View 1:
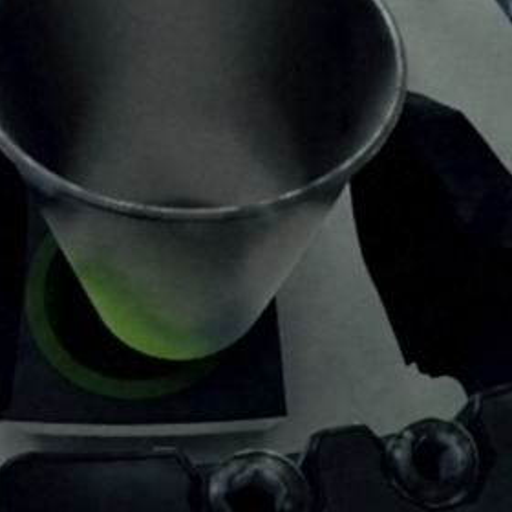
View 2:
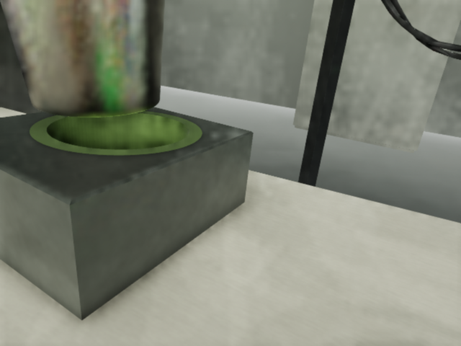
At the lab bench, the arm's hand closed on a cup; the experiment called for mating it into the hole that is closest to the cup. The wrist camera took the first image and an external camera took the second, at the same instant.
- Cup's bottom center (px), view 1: x=179, y=276
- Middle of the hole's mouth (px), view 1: x=135, y=288
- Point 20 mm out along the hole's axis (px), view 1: x=130, y=259
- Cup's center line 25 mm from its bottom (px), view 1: x=181, y=228
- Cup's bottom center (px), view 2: x=99, y=102
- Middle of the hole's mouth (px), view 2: x=122, y=127
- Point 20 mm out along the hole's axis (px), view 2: x=120, y=71
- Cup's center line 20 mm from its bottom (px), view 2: x=93, y=45
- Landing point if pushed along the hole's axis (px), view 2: x=101, y=121
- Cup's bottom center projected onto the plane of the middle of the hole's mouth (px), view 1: x=179, y=286

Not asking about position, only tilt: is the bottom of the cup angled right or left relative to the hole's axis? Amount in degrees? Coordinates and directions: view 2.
Right, 3°

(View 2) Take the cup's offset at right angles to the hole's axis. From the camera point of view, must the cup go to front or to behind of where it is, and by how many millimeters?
To front, 8.7 mm

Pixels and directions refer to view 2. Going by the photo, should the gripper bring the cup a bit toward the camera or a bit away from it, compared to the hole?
A bit toward the camera, 8.7 mm.

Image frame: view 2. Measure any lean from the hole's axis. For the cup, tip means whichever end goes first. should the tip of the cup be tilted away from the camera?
no

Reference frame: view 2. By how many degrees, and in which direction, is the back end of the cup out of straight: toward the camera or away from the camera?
2°, toward the camera
